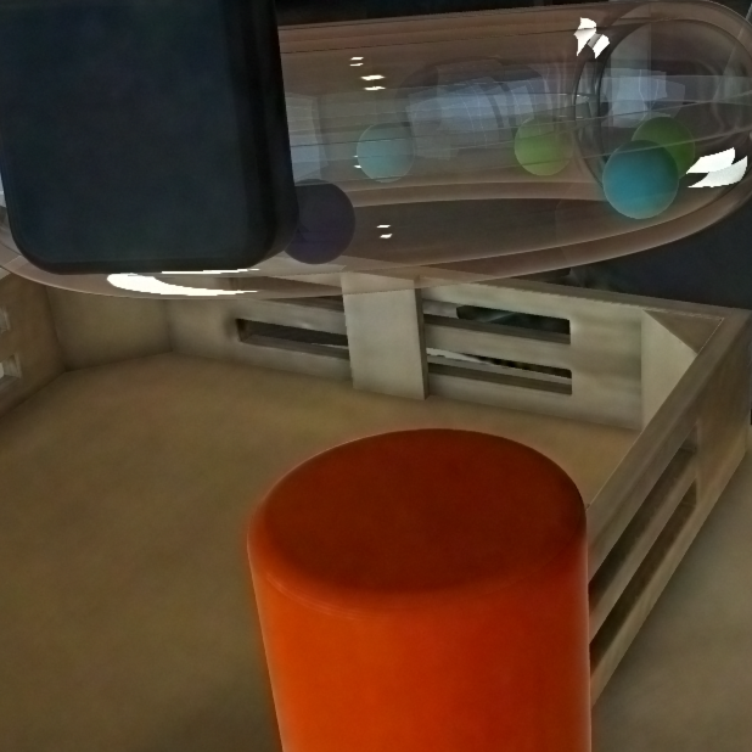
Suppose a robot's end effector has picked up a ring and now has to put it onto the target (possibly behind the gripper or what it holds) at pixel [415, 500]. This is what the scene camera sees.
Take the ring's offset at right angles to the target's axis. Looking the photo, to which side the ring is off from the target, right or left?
Left
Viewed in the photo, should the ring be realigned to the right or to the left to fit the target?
Right
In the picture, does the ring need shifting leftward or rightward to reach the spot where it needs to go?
It needs shifting rightward.
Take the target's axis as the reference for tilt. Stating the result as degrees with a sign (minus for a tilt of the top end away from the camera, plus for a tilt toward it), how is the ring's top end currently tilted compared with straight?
-15°
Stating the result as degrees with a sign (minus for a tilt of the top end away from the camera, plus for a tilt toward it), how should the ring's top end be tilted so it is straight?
+15°
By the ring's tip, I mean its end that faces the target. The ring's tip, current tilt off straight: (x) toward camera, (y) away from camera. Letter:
x
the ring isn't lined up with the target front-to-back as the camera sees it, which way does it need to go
back, away from the camera
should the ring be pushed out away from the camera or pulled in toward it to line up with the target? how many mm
pushed out away from the camera, 2.1 mm
